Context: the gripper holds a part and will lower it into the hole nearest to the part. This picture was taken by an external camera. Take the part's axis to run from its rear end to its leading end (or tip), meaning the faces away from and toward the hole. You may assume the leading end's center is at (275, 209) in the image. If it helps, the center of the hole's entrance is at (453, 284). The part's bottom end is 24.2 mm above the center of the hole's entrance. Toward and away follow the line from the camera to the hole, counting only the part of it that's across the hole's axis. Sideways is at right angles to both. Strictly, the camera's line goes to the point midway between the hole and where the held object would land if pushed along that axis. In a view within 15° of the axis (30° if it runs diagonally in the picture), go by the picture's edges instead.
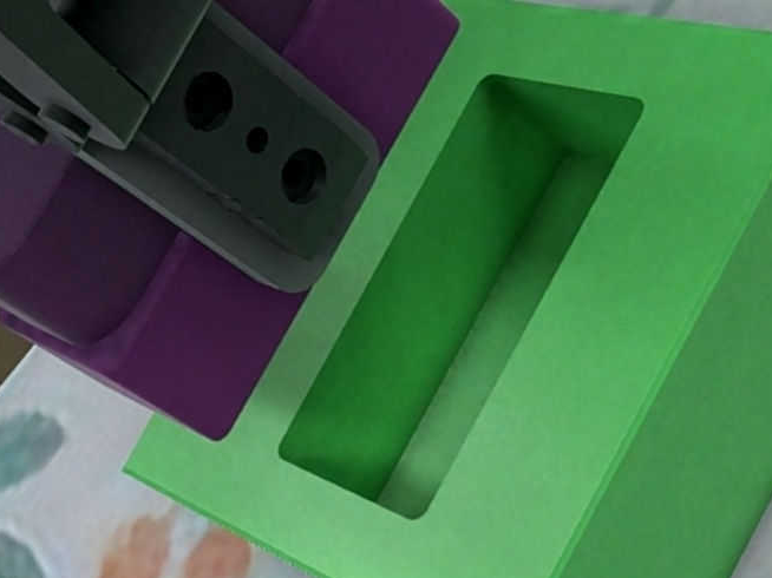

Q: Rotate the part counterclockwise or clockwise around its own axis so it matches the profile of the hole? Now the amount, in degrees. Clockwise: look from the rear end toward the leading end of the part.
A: 0.9° counterclockwise
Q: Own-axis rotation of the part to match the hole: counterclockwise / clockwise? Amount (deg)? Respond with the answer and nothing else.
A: 0.9° counterclockwise
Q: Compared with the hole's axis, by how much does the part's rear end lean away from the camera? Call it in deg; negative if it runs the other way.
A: +1.1
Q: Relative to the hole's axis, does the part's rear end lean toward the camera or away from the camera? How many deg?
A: 1.1° away
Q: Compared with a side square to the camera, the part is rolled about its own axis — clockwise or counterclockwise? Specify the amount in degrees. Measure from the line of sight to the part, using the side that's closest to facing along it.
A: 11.6° counterclockwise
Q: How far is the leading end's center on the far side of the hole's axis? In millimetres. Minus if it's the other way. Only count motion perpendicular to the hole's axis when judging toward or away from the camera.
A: +10.4
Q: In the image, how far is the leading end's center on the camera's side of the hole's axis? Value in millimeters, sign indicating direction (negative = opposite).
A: -10.4
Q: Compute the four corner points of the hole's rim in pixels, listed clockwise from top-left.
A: (484, 72), (650, 99), (419, 524), (272, 455)
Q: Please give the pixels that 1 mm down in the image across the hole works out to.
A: 7.3
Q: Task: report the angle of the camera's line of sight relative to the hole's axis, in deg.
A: 48.1
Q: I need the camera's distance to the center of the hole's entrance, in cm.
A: 24.0 cm
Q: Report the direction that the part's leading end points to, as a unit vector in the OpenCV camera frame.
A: [0.64, 0.41, 0.65]
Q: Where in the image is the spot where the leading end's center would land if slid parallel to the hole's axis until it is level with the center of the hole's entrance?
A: (386, 292)
